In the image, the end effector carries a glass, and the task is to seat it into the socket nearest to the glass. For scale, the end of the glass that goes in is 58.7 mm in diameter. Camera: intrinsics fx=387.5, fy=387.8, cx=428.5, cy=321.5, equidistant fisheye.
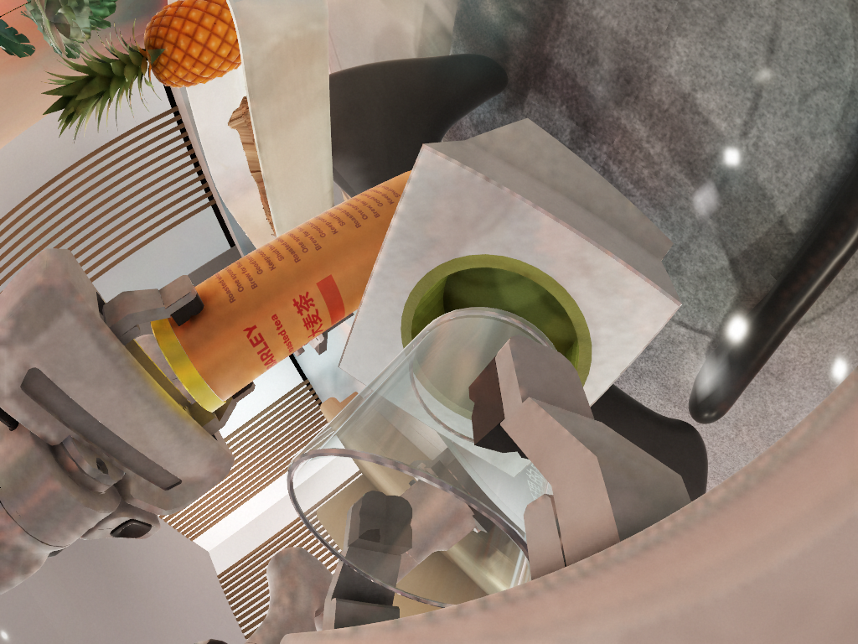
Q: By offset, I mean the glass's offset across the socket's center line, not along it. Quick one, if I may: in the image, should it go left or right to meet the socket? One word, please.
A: left
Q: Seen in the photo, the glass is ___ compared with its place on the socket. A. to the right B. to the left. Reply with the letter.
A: A
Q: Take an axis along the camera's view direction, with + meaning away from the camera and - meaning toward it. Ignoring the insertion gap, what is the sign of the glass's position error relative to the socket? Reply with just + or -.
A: +
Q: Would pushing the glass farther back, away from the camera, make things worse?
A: Yes
